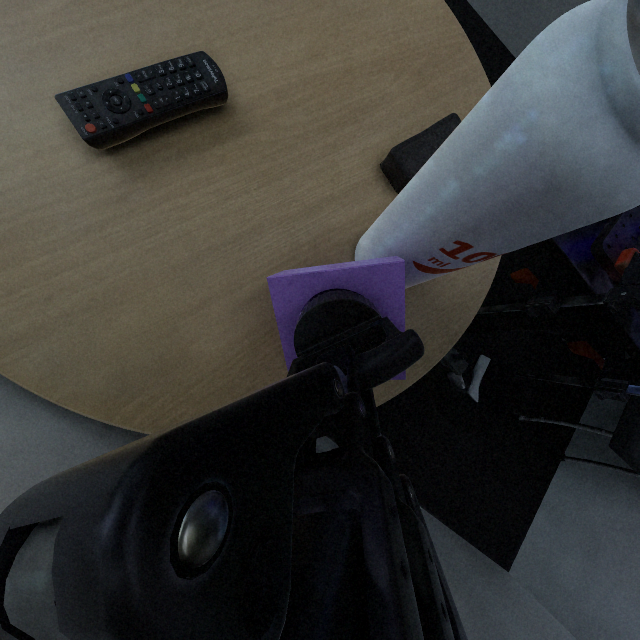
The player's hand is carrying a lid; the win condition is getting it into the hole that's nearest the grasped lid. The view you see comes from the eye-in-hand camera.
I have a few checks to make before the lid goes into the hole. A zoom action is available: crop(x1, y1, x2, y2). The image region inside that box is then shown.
crop(250, 220, 430, 400)
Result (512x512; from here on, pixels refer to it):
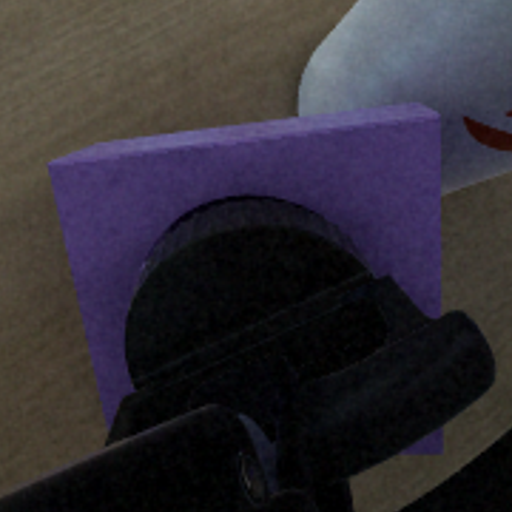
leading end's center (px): [254, 314]
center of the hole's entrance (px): [251, 312]
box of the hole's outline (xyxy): [137, 194, 375, 414]
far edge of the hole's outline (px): [223, 409]
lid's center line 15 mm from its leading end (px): [256, 341]
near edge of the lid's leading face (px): [287, 200]
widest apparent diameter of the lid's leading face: 243 px
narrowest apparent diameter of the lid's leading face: 213 px
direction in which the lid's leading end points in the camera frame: [0.05, -0.43, 0.90]
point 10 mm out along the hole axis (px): [247, 326]
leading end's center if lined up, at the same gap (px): [248, 320]
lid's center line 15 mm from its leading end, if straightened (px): [247, 337]
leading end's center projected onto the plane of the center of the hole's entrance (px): [256, 306]
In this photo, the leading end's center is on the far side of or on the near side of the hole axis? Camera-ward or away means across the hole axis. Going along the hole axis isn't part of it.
near side
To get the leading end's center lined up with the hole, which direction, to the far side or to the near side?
far side
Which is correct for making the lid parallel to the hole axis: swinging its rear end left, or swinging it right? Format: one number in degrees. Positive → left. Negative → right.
+9
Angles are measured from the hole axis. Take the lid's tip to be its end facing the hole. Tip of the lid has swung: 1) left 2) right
1
